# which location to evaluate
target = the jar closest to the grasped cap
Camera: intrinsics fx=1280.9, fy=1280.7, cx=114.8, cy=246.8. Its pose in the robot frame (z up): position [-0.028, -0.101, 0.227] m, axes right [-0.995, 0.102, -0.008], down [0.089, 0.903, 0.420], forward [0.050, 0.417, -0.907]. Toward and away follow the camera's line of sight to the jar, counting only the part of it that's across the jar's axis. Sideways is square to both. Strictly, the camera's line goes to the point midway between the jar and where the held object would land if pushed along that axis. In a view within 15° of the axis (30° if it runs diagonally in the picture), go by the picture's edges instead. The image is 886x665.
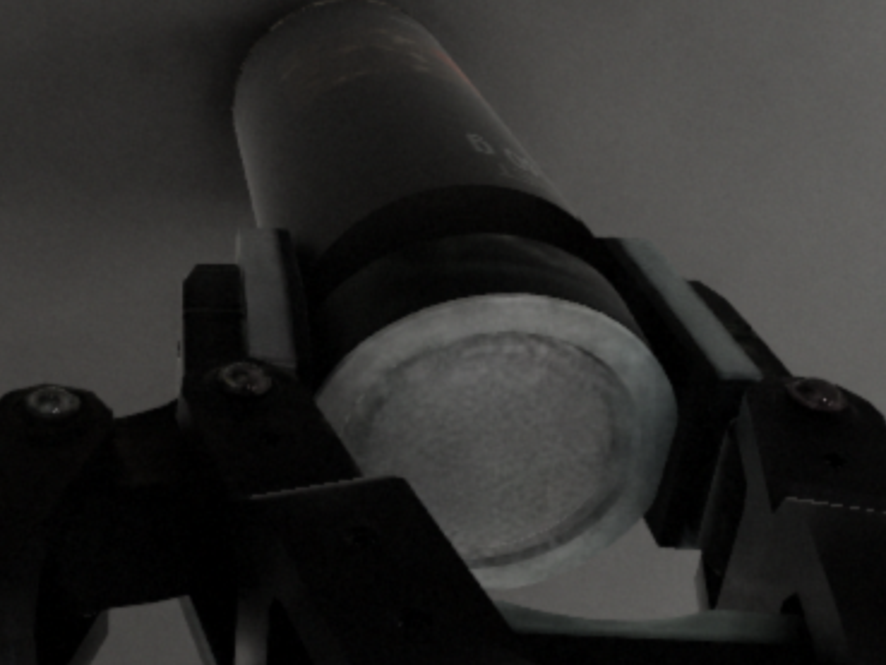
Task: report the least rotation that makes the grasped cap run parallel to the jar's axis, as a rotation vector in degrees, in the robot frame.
[5, -1, 0]
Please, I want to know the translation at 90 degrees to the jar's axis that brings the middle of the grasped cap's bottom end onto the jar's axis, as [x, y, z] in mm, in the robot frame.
[-1.4, -1.3, 0.0]
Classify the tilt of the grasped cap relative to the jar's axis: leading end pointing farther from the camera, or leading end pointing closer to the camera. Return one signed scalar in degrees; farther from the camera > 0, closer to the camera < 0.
-5
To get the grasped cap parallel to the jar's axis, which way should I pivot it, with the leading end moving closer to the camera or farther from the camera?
farther
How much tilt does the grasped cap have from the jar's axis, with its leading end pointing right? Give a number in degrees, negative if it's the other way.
3
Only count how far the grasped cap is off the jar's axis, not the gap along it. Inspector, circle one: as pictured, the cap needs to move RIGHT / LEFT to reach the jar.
Right
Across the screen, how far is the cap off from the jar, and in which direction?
1.8 mm to the left
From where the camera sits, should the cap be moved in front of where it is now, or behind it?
in front
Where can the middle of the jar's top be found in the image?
[454, 338]
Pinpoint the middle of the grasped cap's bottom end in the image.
[459, 385]
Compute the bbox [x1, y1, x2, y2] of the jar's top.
[289, 184, 621, 476]
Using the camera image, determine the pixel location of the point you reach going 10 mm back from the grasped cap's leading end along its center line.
[479, 440]
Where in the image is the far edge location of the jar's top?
[512, 462]
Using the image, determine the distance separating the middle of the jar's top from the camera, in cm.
16.1 cm
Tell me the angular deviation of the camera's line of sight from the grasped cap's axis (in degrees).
39
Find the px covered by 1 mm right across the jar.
8.4
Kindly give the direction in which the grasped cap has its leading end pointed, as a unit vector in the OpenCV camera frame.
[0.02, -0.50, 0.86]
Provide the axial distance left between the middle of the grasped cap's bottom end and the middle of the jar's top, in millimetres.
8.8
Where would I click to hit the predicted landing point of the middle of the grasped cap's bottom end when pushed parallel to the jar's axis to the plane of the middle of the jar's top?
[442, 348]
